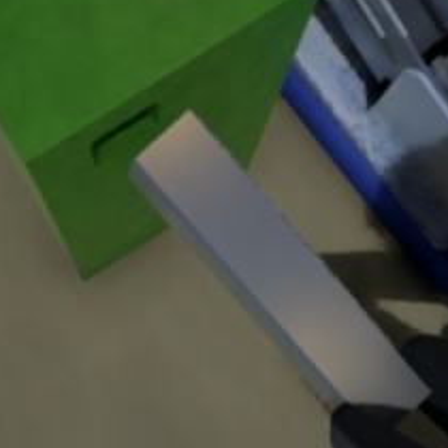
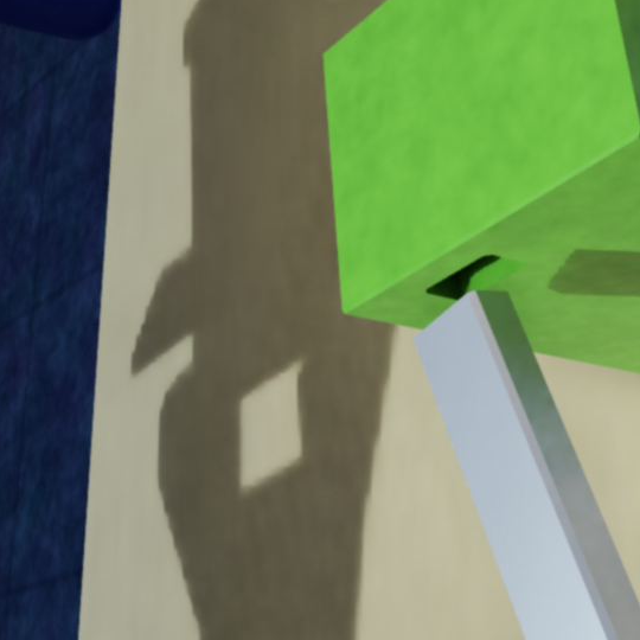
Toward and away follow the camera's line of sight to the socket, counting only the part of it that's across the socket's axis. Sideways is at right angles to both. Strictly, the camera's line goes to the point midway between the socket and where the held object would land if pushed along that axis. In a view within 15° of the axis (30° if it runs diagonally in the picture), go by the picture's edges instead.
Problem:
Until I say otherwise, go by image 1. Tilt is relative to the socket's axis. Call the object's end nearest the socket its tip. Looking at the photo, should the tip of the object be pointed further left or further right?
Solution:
It should be pointed further right.

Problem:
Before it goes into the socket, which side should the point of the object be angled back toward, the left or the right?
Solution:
It should be angled back toward the right.

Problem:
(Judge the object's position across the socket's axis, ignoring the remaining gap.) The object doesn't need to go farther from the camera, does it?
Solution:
Yes, it does.

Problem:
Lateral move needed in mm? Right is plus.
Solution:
-3 mm

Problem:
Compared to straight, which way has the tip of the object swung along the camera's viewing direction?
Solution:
Toward the camera

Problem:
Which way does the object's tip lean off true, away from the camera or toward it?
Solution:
Toward

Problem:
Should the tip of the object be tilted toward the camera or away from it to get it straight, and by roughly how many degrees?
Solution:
Away from the camera, 12°
